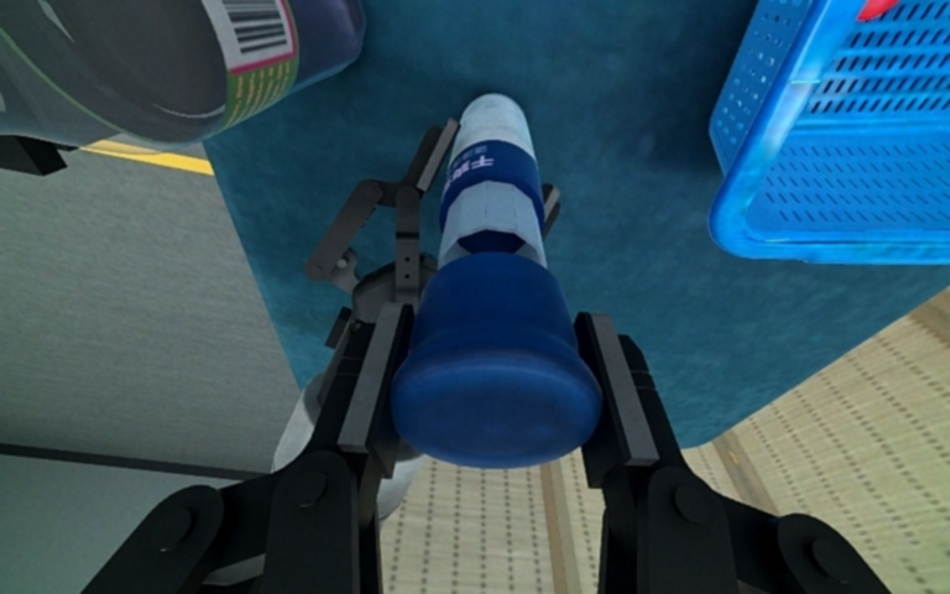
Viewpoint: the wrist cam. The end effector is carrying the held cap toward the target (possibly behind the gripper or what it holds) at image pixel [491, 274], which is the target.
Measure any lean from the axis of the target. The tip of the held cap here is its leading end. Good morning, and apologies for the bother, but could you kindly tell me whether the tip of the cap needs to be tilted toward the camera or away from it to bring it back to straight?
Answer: Toward
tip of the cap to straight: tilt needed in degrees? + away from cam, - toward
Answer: -1.7°
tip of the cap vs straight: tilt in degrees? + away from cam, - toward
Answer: +1.7°
